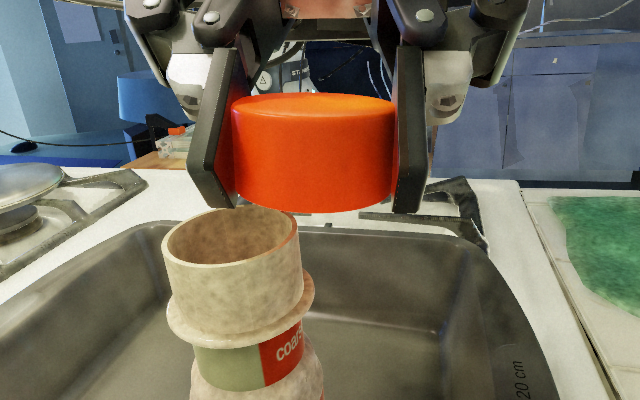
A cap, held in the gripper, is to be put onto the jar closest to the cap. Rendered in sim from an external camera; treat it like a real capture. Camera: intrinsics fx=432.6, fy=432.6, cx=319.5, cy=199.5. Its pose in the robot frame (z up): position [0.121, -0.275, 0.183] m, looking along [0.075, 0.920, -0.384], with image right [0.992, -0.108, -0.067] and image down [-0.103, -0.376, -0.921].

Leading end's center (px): (313, 184)
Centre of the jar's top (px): (230, 230)
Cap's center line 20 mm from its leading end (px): (314, 111)
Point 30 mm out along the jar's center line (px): (214, 128)
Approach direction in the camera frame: [0.07, 0.92, 0.38]
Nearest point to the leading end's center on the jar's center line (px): (224, 191)
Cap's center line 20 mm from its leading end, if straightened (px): (308, 112)
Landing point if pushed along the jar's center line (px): (316, 223)

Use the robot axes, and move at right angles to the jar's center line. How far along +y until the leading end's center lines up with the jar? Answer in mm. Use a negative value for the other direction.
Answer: 1.2

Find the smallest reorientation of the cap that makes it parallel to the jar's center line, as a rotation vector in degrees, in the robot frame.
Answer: [1, -5, 0]

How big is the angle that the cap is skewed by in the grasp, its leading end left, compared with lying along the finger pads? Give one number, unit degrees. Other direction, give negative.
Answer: 2

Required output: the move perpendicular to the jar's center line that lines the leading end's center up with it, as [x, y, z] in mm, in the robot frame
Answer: [-24.8, 1.2, 0.0]

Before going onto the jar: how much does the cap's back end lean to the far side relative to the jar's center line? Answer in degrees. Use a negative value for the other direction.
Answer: 1
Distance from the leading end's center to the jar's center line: 24.9 mm
